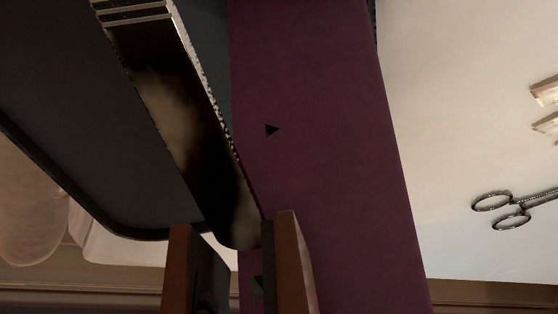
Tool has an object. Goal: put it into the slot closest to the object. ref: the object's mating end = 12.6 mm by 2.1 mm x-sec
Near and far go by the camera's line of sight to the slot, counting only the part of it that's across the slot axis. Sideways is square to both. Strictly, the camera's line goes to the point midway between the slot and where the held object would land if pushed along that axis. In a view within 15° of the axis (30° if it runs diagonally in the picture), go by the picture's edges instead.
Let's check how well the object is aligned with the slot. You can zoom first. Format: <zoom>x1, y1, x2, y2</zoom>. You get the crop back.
<zoom>180, 104, 390, 314</zoom>
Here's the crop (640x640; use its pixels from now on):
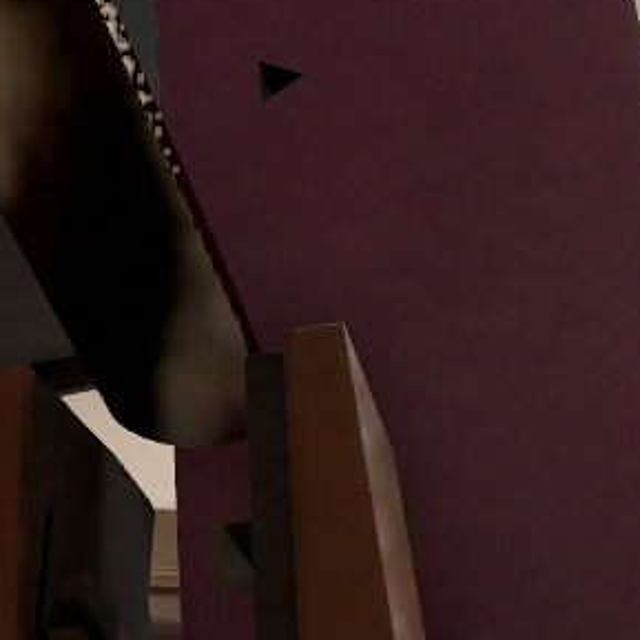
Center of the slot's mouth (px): x=312, y=545
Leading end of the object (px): x=209, y=435
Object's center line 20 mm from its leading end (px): x=145, y=302
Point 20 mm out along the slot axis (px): x=270, y=469
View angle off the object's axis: 31°
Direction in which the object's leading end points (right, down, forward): [0.18, 0.59, 0.79]
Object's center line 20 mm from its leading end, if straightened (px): x=142, y=327
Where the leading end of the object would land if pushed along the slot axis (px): x=288, y=562
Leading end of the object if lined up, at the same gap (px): x=238, y=415

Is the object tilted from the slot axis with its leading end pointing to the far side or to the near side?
Near side

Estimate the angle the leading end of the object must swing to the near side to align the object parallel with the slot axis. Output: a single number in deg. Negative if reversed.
-5

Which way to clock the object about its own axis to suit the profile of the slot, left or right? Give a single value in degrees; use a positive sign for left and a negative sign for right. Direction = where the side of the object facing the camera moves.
-4

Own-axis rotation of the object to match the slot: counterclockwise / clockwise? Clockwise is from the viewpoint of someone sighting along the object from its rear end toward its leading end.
Counterclockwise

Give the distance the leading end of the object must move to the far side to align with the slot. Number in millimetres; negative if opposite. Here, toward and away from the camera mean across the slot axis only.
0.2

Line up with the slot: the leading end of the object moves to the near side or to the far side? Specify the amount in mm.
0.2 mm to the far side

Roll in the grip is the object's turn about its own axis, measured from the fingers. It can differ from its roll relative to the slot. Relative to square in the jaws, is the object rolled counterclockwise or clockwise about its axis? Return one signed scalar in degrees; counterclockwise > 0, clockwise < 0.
-3

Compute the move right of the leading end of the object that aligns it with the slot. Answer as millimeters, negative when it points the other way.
2.8

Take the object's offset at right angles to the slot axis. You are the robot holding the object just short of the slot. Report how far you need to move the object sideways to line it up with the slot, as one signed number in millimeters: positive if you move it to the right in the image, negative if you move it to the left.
+2.8 mm
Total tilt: 6°
